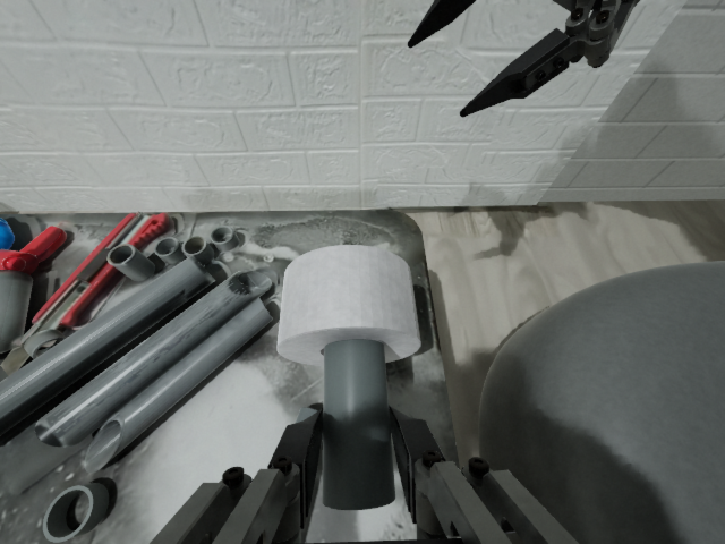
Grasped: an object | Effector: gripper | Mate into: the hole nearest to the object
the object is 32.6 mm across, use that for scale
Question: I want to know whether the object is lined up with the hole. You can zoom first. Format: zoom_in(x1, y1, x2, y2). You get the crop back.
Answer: zoom_in(240, 260, 490, 510)
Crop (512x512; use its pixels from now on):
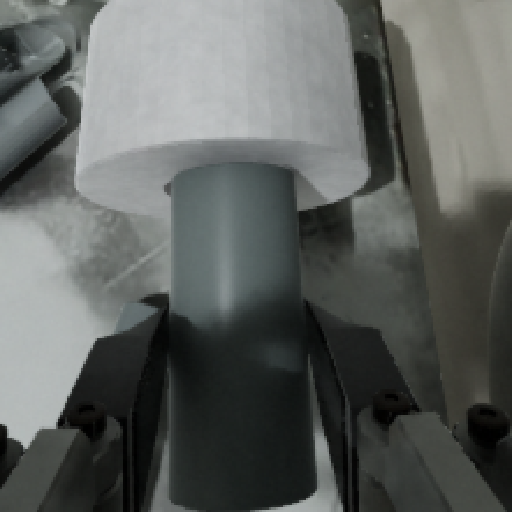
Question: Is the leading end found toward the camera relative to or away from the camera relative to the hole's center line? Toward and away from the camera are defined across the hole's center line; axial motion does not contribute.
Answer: toward
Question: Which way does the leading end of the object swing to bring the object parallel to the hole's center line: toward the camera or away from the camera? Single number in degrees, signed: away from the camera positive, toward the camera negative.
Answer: 3
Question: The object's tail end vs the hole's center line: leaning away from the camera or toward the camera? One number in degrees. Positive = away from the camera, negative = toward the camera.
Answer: 3
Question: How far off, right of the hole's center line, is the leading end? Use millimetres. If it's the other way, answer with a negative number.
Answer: 2.5
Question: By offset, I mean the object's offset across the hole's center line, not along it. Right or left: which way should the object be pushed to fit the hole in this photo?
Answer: It should be pushed to the left.
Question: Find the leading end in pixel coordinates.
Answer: [233, 177]
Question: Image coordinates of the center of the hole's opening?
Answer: [224, 188]
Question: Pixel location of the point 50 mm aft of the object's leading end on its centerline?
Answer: [240, 394]
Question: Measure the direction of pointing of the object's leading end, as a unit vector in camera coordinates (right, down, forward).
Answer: [-0.04, -0.90, 0.44]
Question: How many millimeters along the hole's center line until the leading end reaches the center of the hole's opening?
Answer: 1.3 mm
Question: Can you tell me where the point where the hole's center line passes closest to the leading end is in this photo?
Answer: [224, 192]
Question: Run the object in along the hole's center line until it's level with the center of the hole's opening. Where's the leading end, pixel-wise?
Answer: [233, 172]
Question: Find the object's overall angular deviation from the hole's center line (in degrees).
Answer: 3°
